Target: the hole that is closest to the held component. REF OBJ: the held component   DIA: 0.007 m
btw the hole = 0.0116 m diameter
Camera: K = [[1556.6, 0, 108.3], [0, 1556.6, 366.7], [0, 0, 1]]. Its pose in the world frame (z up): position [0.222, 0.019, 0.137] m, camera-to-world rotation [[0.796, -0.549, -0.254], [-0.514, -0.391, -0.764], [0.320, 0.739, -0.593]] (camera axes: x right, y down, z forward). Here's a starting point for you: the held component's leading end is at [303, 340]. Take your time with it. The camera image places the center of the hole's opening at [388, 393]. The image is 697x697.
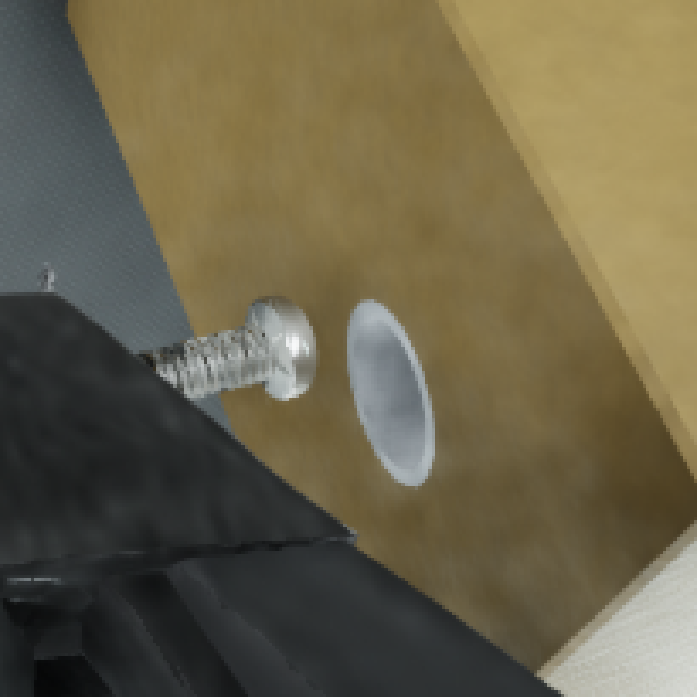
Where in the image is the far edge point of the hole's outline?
[360, 399]
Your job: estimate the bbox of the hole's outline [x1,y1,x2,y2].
[354, 317, 425, 470]
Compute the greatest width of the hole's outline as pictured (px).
158
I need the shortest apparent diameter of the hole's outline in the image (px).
60
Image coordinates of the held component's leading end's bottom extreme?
[317, 390]
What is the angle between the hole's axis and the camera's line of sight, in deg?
68.0
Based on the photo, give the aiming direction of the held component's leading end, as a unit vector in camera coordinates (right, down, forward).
[0.92, -0.24, 0.30]
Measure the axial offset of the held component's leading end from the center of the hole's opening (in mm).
8
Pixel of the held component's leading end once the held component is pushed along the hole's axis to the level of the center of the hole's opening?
[410, 313]
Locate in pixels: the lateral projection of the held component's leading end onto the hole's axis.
[288, 420]
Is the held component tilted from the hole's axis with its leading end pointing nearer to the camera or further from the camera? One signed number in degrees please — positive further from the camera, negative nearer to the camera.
5.0
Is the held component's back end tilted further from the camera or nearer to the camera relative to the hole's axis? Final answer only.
Nearer
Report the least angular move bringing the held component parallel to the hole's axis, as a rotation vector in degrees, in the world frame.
[-2, -3, 4]
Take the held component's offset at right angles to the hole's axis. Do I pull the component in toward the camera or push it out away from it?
Push it out away from the camera, 8 mm.
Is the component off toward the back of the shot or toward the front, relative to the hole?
Toward the front
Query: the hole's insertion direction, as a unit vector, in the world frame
[0.83, -0.56, 0.00]
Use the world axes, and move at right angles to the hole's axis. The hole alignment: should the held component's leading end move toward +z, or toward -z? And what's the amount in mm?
0 mm
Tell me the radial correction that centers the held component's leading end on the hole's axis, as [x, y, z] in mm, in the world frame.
[-5.1, -7.6, -0.2]
